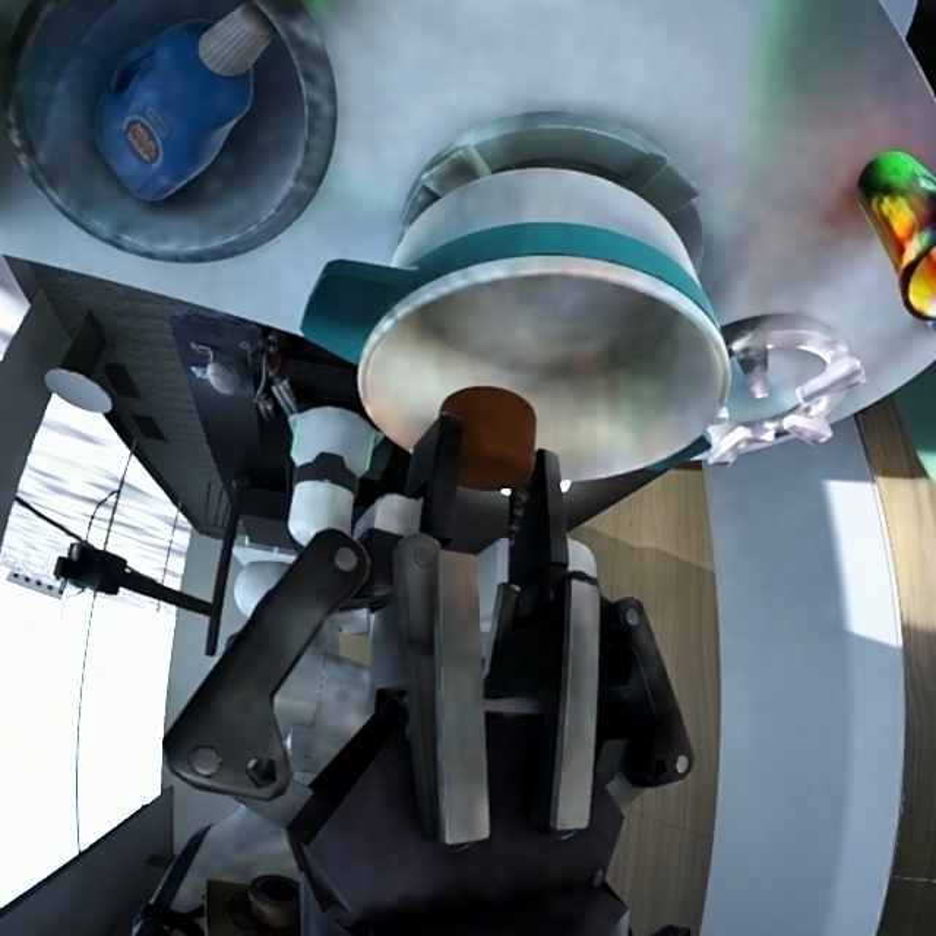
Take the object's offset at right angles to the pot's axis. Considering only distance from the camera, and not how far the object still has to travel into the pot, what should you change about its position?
Move it farther from the camera

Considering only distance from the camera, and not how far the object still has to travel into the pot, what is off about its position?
It is too close to the camera

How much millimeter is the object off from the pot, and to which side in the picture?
18.3 mm to the left

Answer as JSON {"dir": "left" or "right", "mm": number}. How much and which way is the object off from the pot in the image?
{"dir": "left", "mm": 18.3}

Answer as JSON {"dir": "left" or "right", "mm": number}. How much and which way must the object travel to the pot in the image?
{"dir": "right", "mm": 18.3}

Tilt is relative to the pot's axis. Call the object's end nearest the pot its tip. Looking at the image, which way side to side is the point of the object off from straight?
Right

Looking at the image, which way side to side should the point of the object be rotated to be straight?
Left

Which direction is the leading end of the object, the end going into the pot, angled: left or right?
right
